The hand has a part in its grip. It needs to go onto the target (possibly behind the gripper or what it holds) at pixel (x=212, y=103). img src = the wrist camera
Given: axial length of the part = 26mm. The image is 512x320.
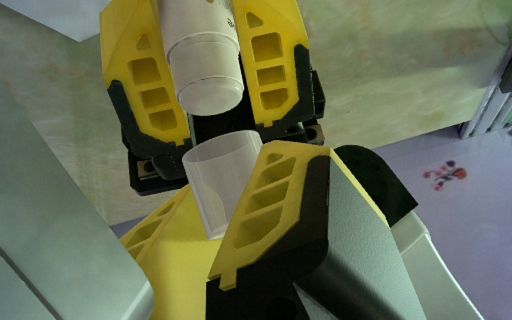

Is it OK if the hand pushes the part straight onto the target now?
Not yet. Swing the part's rear end 7.9° left and 6.8° toward the camera, pivoting on its leading end. Then guide it straight on.
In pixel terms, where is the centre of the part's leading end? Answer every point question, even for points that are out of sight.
(220, 146)
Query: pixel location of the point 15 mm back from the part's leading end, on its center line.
(236, 191)
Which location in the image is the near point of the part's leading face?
(218, 135)
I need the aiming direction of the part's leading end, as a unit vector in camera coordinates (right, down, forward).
[-0.34, -0.92, 0.20]
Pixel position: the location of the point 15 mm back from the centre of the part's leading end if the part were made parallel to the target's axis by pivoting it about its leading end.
(229, 192)
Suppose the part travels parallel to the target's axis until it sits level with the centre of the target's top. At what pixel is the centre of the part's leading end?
(211, 104)
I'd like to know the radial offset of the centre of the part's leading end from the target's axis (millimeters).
0.4 mm
